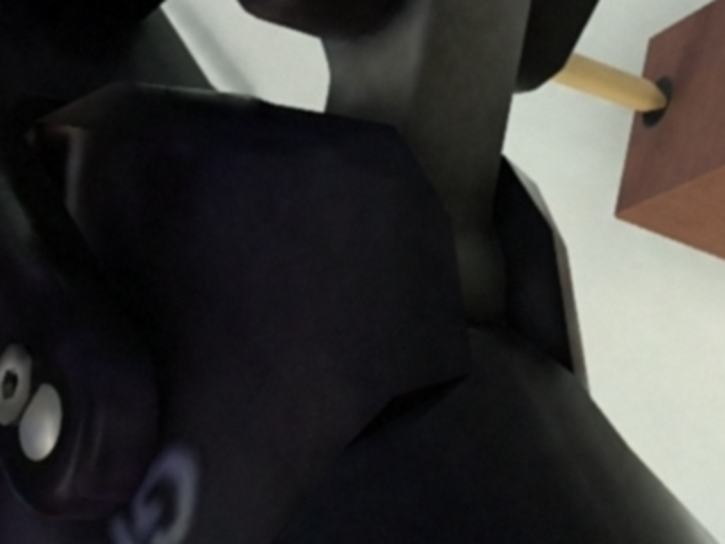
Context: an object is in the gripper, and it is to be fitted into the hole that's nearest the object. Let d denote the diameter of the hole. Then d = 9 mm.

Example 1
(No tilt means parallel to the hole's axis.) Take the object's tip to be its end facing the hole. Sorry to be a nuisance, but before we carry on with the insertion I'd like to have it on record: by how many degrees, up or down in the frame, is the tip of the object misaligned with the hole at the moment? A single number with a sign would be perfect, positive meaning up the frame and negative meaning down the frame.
+2°
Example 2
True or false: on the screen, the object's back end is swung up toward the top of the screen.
False
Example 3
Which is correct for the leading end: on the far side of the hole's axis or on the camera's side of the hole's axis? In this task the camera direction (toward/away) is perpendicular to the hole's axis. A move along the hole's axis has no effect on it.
Camera's side
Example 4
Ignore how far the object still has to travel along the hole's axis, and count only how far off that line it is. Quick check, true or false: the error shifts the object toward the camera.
True
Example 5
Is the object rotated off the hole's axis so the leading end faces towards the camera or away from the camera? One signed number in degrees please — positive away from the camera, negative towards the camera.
+21
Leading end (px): x=662, y=102
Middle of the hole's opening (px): x=657, y=102
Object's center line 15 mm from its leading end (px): x=603, y=81
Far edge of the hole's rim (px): x=647, y=98
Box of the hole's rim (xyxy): [643, 78, 671, 126]
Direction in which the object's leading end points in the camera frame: [0.67, 0.28, 0.69]
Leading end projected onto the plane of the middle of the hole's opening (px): x=668, y=105
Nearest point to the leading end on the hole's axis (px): x=650, y=99
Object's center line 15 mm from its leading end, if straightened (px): x=587, y=70
